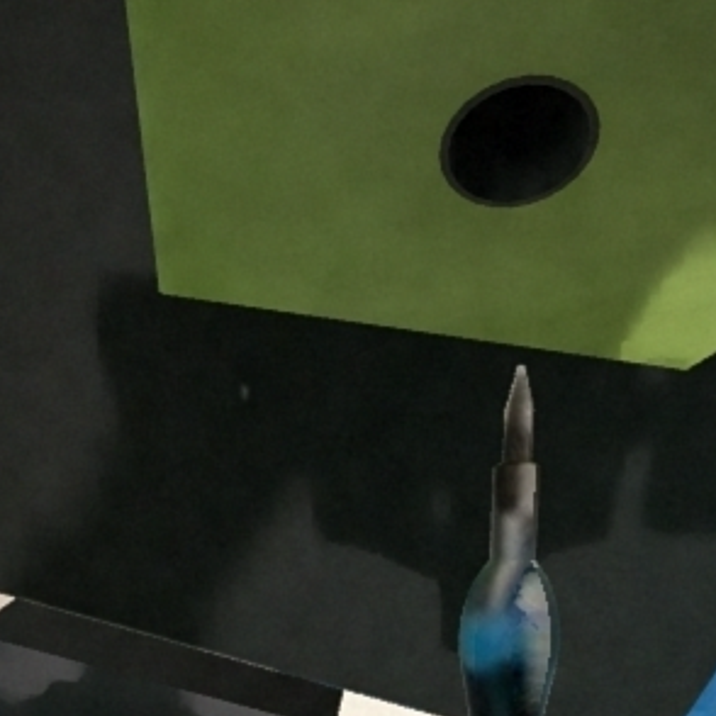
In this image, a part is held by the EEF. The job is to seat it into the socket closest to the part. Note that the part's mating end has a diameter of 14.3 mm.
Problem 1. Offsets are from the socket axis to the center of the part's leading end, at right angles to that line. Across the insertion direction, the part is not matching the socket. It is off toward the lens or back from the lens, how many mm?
Toward the lens, 2.0 mm.
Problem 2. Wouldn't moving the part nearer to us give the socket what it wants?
No
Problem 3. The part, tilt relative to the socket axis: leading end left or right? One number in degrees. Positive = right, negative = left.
5.4
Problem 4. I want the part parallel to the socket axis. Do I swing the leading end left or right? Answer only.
left
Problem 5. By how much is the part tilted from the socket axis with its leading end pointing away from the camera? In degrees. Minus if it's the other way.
-10.3
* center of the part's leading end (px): (521, 366)
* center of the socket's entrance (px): (518, 150)
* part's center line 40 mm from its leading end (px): (506, 678)
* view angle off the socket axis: 54.6°
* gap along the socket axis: 25.2 mm
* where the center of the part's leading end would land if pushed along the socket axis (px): (513, 136)
